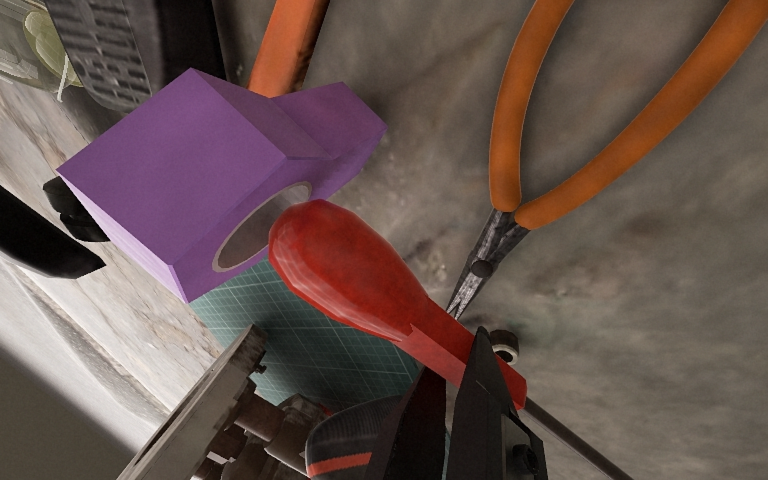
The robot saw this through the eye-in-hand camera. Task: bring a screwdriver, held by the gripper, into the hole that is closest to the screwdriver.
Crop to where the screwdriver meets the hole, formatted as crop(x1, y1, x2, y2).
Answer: crop(120, 60, 510, 450)
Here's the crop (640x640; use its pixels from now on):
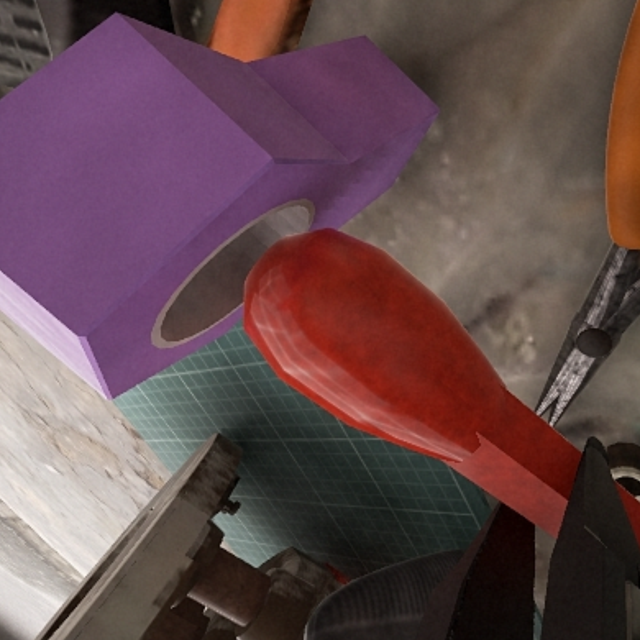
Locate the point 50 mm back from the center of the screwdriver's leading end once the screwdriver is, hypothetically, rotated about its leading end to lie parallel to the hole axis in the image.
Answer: (438, 416)
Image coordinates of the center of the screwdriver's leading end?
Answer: (267, 261)
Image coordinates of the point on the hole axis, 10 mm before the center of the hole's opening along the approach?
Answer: (278, 305)
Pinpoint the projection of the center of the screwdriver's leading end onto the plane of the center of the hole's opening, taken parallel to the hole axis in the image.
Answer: (259, 253)
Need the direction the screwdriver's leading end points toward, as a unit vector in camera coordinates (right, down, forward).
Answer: [-0.77, -0.62, -0.14]
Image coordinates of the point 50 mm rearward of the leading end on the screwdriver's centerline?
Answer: (448, 399)
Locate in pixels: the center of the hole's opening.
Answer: (243, 273)
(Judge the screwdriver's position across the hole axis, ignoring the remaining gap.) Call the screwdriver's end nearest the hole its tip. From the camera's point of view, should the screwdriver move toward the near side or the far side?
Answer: Toward the far side.
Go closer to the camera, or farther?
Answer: Farther.
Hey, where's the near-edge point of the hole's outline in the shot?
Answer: (216, 253)
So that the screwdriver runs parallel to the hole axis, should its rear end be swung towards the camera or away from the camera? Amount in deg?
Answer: towards, 2°
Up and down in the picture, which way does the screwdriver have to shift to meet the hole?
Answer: Down
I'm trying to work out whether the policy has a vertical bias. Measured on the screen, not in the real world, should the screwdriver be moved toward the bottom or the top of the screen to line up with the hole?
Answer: Bottom
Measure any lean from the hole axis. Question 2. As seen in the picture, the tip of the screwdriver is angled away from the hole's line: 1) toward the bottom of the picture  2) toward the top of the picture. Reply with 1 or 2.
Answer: 1
